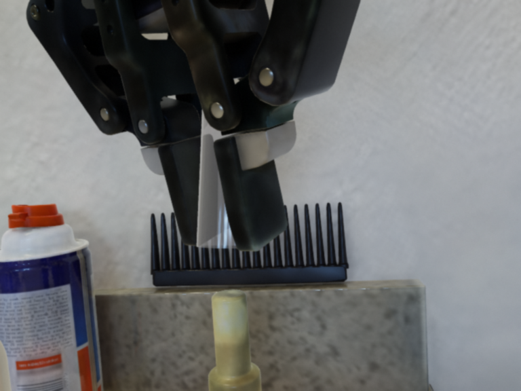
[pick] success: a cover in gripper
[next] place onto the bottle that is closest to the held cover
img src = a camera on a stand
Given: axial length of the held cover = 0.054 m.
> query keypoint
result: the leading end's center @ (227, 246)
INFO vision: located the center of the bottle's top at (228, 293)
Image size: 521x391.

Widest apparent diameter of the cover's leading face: 62 px
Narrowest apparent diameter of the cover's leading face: 3 px
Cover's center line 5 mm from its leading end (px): (227, 232)
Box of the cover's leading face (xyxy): [196, 245, 258, 248]
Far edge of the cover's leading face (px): (226, 245)
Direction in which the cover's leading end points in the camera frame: [-0.01, 1.00, -0.08]
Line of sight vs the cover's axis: 87.3°
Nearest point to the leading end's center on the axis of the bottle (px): (225, 248)
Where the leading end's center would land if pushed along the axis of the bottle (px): (230, 291)
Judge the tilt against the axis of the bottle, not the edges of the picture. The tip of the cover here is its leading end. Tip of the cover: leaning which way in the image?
Left
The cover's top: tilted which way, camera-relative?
Away from the camera.
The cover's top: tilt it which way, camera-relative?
Toward the camera.
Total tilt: 9.8°
